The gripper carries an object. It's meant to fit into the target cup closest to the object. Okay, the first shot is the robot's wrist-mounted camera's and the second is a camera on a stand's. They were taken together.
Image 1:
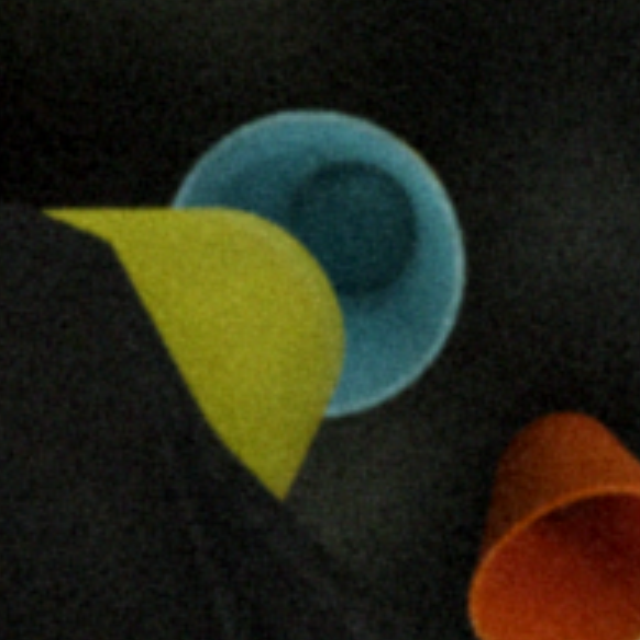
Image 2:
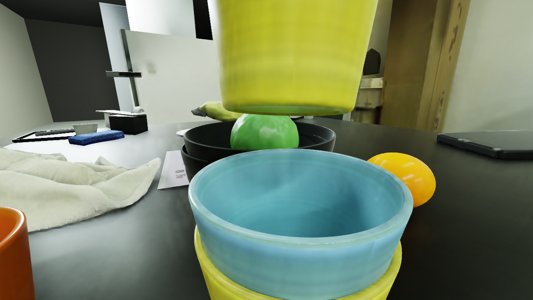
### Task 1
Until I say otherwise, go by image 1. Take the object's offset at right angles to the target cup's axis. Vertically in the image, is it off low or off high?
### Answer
Low
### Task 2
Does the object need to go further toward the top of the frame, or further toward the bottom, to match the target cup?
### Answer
Further toward the top
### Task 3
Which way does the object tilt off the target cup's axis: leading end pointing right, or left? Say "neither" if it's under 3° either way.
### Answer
Right
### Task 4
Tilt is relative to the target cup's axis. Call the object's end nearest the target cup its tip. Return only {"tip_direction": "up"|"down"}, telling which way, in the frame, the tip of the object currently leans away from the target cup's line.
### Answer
{"tip_direction": "up"}
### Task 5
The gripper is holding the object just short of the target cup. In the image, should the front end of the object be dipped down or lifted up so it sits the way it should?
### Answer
down
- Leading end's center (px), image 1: (227, 329)
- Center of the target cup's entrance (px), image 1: (305, 271)
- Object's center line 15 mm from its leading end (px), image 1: (192, 352)
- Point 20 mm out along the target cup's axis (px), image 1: (286, 289)
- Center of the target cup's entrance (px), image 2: (292, 174)
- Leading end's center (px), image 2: (286, 112)
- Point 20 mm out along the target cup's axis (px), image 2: (294, 123)
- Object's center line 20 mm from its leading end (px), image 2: (287, 65)
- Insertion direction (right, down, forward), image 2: [0.01, 0.96, 0.27]
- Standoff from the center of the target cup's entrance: 22.8 mm
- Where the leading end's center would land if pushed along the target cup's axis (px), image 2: (285, 161)
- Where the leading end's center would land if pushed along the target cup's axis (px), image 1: (257, 305)
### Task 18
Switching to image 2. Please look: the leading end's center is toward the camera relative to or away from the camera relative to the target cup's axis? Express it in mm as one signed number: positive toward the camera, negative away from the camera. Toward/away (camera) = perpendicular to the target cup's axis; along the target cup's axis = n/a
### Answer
-15.2
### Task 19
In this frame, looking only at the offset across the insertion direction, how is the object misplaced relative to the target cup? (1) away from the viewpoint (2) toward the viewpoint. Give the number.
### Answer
1
